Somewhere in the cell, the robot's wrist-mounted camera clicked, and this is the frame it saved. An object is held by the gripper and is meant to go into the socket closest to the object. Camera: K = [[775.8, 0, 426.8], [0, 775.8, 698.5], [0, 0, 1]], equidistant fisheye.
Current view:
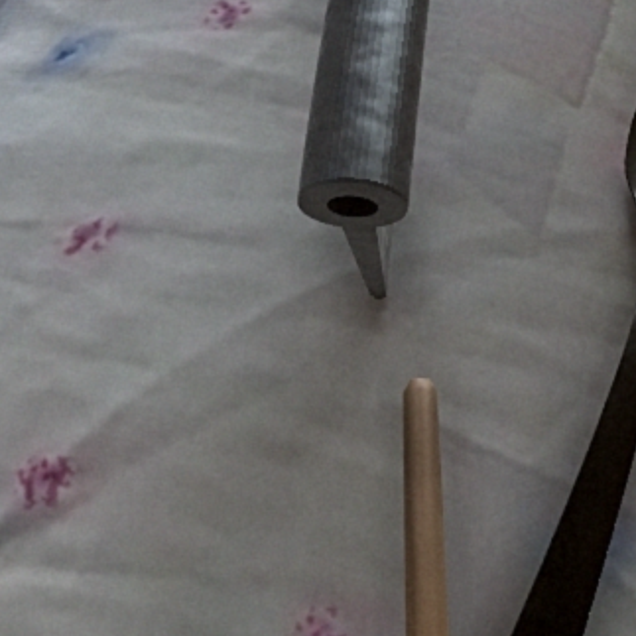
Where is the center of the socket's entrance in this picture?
(352,206)

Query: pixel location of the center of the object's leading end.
(419,380)

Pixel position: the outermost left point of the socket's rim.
(326,205)

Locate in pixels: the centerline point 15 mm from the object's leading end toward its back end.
(423,509)

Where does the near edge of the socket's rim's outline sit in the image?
(352,195)

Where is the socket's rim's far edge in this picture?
(352,217)

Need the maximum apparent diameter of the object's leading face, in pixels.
35

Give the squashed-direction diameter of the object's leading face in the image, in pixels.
7

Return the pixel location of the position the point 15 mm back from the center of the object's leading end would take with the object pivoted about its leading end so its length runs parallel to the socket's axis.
(409,509)

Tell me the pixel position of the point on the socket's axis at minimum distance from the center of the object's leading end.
(335,381)

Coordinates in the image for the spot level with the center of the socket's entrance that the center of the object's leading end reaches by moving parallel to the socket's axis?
(433,201)

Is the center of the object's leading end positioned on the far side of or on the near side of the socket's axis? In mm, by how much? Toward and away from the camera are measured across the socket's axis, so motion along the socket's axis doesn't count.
3.4 mm to the near side

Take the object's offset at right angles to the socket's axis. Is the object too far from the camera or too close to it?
Too close to the camera, by 3.4 mm.

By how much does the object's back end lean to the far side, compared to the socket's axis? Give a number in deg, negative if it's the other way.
1

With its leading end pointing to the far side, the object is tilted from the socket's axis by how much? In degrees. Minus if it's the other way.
-1

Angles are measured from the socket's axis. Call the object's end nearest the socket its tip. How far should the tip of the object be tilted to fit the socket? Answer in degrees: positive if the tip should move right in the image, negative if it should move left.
+6°

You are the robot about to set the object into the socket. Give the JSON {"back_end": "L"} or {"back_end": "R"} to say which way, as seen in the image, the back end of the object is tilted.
{"back_end": "R"}
